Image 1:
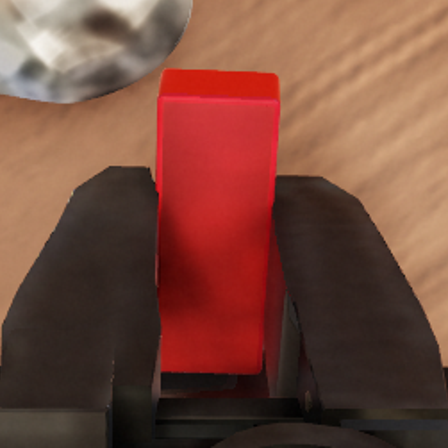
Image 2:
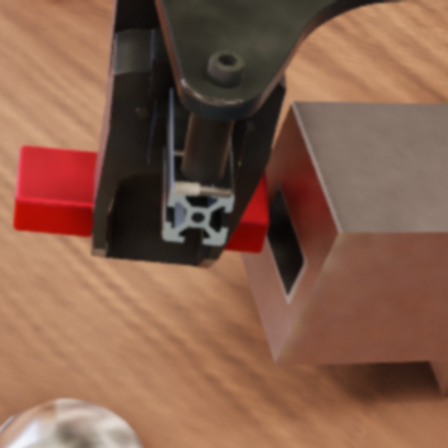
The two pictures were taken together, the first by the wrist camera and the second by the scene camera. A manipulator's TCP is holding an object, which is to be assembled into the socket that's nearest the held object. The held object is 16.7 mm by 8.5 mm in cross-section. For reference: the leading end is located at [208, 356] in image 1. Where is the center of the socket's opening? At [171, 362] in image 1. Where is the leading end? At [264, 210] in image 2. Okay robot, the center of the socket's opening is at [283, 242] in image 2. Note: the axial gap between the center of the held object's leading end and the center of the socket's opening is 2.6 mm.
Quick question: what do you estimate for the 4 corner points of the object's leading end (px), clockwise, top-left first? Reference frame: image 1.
[156, 336], [261, 339], [261, 377], [152, 373]
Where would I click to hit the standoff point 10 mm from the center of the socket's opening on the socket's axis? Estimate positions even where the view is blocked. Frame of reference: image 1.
[157, 319]
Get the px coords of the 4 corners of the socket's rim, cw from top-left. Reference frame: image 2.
[279, 186], [304, 261], [287, 297], [263, 224]
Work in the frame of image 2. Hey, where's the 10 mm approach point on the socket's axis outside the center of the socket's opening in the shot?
[235, 242]
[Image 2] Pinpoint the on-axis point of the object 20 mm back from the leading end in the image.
[163, 200]
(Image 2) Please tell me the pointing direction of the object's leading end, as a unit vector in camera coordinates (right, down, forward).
[0.99, 0.09, 0.05]
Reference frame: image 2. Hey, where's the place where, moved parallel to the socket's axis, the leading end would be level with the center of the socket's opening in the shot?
[276, 210]
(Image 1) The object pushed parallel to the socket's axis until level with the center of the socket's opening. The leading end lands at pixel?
[211, 367]
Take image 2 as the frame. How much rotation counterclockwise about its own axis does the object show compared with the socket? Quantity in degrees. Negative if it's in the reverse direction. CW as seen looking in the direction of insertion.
4
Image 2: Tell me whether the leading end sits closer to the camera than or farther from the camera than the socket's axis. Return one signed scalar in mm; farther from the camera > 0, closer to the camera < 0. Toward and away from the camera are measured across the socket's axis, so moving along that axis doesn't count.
3.3
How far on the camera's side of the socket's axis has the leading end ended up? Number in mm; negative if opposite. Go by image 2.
-3.3
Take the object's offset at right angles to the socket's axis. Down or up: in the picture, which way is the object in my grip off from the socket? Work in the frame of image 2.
up
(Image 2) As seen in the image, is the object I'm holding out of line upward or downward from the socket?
upward
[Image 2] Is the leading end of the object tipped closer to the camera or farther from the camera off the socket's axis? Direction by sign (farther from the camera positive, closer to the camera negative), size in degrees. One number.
-13
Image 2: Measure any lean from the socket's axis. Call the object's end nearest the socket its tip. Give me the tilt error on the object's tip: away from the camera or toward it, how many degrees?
Toward the camera, 13°
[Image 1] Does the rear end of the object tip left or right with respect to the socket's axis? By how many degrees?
15 degrees right
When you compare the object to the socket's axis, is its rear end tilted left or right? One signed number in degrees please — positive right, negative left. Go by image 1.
15
